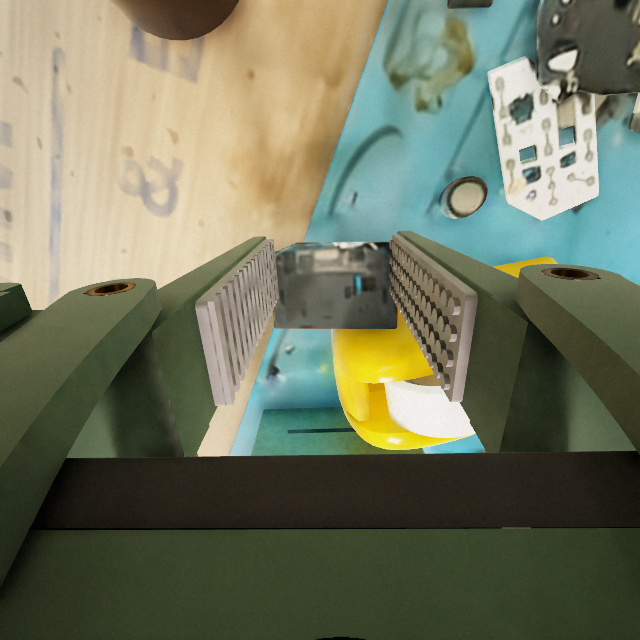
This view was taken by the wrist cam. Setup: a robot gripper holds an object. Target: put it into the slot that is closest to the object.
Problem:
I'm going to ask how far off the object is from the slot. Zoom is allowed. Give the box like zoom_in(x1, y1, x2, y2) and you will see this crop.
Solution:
zoom_in(130, 160, 510, 540)
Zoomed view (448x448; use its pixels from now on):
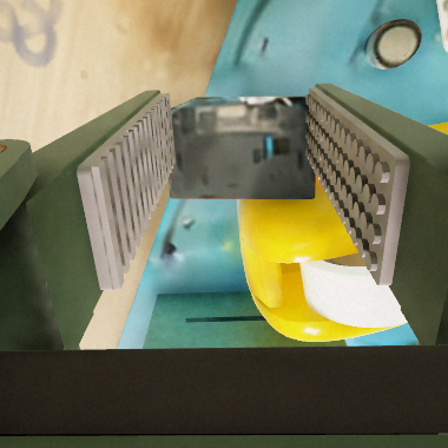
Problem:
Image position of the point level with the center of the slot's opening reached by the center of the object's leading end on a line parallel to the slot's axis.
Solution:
(245, 339)
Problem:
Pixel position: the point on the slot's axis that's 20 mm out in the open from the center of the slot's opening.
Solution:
(242, 277)
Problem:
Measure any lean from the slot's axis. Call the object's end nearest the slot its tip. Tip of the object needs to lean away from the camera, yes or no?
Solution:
Yes
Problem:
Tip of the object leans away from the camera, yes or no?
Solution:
No
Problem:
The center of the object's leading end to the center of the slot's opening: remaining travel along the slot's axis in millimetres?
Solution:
59 mm
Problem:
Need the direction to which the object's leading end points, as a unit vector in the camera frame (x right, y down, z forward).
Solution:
[0.05, 0.96, 0.26]
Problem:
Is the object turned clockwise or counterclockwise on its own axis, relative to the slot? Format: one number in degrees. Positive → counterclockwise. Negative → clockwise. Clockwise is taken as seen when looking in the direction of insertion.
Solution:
-7
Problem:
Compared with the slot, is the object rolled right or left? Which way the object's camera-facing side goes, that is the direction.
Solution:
Left
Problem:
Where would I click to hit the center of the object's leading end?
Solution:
(240, 199)
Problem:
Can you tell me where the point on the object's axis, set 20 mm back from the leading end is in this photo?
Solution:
(238, 138)
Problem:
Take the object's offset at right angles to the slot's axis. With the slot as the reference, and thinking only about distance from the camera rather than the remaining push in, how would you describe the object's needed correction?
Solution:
Further from the camera
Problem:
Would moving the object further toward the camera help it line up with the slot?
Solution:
No
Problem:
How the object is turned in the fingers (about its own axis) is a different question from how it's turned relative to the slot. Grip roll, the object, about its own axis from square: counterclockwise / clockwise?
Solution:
Clockwise
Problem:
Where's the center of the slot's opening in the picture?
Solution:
(244, 318)
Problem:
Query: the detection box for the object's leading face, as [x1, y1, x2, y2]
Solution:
[169, 197, 315, 200]
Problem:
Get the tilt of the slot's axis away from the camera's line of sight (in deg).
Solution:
50°
